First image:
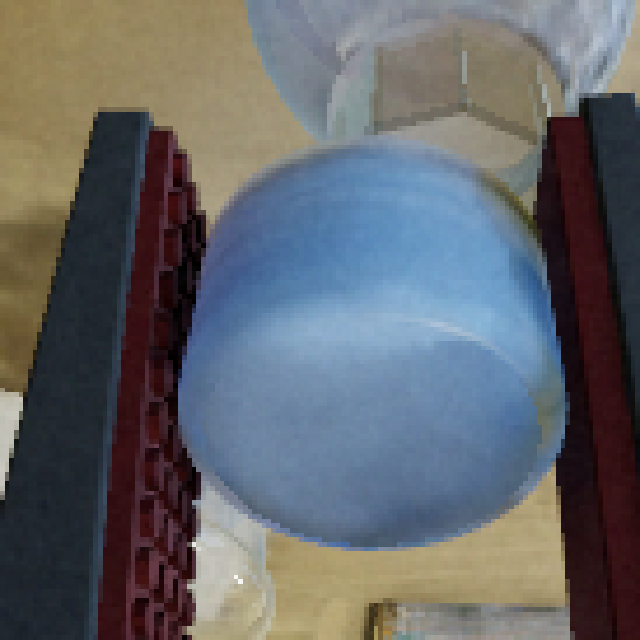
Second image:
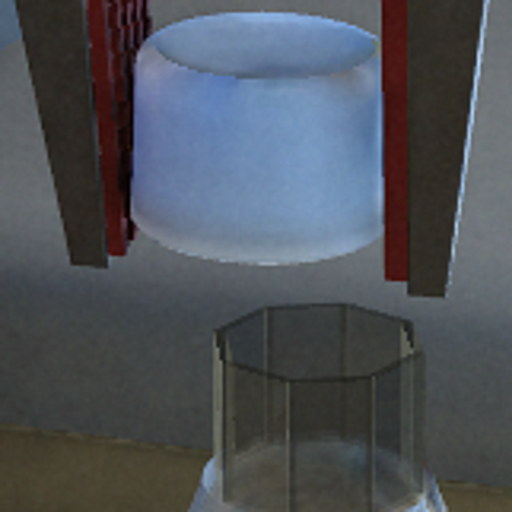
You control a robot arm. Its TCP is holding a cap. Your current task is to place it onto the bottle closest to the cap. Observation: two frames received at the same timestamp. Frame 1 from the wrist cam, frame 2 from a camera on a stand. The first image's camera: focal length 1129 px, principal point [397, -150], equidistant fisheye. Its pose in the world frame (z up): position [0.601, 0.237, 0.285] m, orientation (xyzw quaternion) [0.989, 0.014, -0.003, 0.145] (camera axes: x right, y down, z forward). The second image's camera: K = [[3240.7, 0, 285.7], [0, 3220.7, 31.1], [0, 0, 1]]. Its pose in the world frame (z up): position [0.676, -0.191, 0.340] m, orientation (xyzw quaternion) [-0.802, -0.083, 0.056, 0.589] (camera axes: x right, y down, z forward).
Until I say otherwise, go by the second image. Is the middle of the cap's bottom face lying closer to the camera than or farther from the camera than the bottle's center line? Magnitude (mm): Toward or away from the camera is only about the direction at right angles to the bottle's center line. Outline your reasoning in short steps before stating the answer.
The second image: leading end at [261, 220], bottle at [318, 341]
The first image: leading end at [374, 273], bottle at [449, 208]
Let g be the gap along the axis, d the offset away from the second image's camera, and s the offset to the right in the second image
s ≈ -7.0 mm
In the second image it looks 14.6 mm out along the axis: 0.92 g + 0.39 d = 14.6
In the first image it looks 5.9 mm out along the axis: 0.57 g - 0.82 d - 0.09 s = 5.9
Solving: g = 14.4 mm, d = 3.6 mm
Answer: farther, 3.6 mm
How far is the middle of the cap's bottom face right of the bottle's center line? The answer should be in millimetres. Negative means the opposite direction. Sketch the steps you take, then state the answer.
Leading end at [261, 220], bottle at [318, 341]
Gap along the axis ≈ 14.4 mm
Pushed straight on, it lands at [261, 329]
Its miss has a component of 57.0 px left
Scale that way ≈ 8.17 px/mm
Offset = 57.0 / 8.17 = 7.0 mm
Answer: -7.0
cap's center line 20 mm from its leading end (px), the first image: [371, 423]
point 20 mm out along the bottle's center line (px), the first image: [455, 331]
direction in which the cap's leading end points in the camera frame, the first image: [0.00, -0.28, 0.96]
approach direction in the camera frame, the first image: [0.01, -0.29, 0.96]
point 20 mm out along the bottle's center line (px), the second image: [319, 187]
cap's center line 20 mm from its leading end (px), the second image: [265, 65]
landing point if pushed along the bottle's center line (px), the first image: [378, 190]
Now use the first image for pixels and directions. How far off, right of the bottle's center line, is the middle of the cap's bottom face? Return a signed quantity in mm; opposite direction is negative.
-7.5
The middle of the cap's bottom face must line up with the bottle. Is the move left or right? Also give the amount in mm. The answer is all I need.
right, 7.5 mm
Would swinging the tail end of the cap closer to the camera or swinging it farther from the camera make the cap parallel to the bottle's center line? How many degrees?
0°
